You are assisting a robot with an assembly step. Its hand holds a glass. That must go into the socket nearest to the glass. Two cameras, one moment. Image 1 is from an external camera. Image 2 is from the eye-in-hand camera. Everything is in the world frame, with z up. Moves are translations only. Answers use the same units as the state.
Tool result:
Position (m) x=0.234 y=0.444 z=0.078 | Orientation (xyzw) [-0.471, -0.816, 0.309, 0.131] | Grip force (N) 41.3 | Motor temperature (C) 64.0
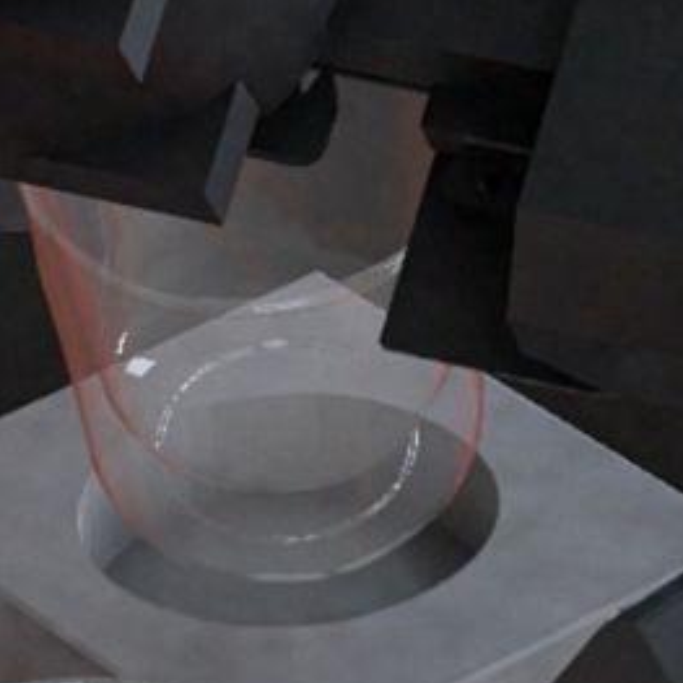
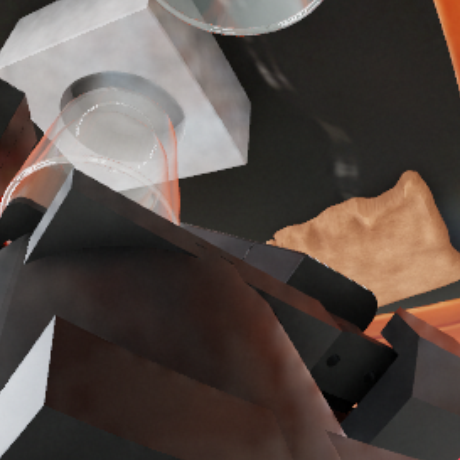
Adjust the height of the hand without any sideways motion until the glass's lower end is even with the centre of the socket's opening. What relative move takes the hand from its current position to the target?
x=0.000 y=0.000 z=-0.008
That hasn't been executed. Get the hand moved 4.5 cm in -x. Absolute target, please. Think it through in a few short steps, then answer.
Now at x=0.234 y=0.444 z=0.078
Move by x=-0.045 y=0.000 z=0.000
x: 0.234 - 0.045 = 0.189
y: 0.444 + 0.000 = 0.444
z: 0.078 + 0.000 = 0.078
Final answer: x=0.189 y=0.444 z=0.078
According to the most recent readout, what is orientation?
[-0.471, -0.816, 0.309, 0.131]
